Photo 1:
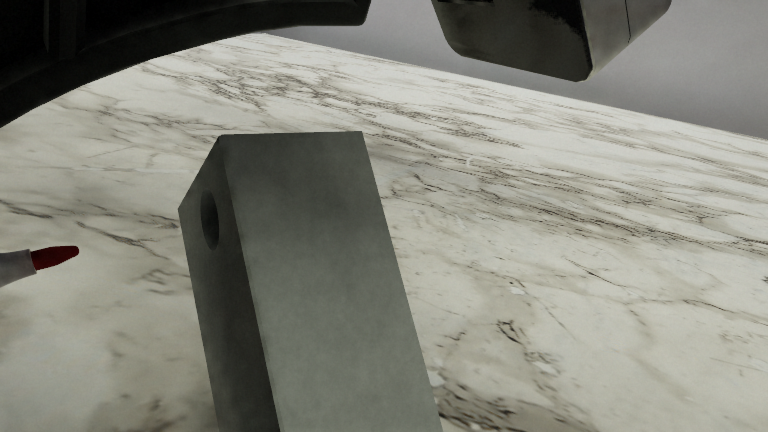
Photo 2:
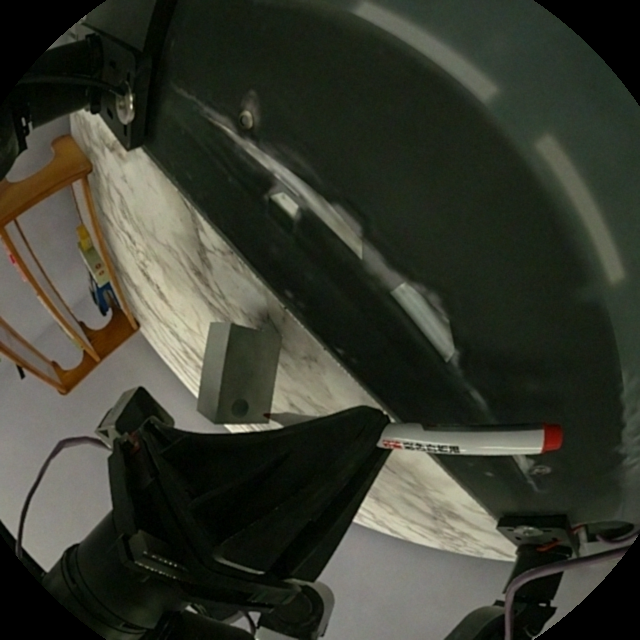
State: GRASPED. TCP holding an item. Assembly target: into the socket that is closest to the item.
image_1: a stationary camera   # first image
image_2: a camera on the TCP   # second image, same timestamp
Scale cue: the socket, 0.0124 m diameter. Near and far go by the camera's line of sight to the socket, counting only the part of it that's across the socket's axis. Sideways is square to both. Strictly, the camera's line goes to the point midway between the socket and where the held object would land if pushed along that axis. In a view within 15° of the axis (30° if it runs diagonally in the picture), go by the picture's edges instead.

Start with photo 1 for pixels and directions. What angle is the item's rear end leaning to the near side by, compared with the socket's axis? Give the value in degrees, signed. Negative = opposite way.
-5
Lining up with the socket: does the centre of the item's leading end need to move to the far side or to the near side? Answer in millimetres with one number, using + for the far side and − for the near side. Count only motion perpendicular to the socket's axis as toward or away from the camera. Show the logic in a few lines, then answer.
Photo 1: leading end at (79,249), socket at (209,219)
Photo 2: leading end at (263,414), socket at (240,408)
Let g be the gap along the axis, d the offset away from photo 1's camera, and s the offset downward in photo 1
s ≈ 2.8 mm
In photo 1 it looks 22.2 mm out along the axis: 0.97 g + 0.26 d = 22.2
In photo 2 it looks 12.9 mm out along the axis: 0.57 g + 0.82 d - 0.1 s = 12.9
Solving: g = 22.8 mm, d = 0.2 mm
Answer: -0.2
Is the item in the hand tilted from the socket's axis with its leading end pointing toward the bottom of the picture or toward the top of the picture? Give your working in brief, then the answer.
Leading end at (79,249)
10 mm back along its center line: (12,266)
If it were straight, that would be at (10,258)
The difference has a component of 8.8 px toward the bottom of the picture
At about 6.03 px/mm, that's 8.8 / 6.03 = 1.5 mm
Its rear end leans asin(1.5 / 10) = 9° that way, so its leading end points toward the top of the picture
Answer: up
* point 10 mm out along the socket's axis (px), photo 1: (155,225)
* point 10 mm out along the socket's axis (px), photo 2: (248,412)
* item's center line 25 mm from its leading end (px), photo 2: (299,422)
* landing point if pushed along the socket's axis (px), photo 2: (242,404)
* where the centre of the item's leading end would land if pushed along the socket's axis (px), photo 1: (210,233)
